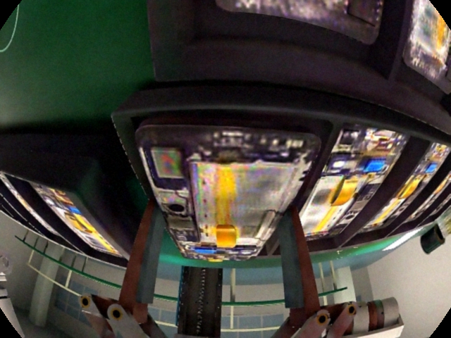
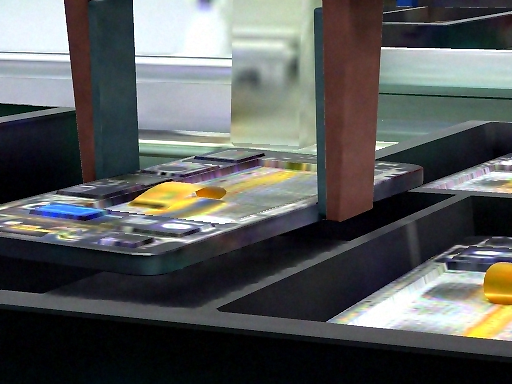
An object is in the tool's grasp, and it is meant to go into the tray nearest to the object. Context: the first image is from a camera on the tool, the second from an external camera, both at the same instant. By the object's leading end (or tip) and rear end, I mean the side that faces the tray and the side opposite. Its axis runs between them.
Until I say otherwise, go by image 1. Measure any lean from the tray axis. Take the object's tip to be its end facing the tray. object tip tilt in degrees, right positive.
-2
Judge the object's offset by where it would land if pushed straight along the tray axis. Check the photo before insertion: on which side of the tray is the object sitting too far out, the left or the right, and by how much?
The left, 6 mm
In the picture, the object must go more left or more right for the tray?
More right
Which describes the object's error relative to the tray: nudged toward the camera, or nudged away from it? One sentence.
It's nudged toward the camera.
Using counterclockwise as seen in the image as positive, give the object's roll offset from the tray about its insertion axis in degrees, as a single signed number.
-3
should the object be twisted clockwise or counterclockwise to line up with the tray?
counterclockwise
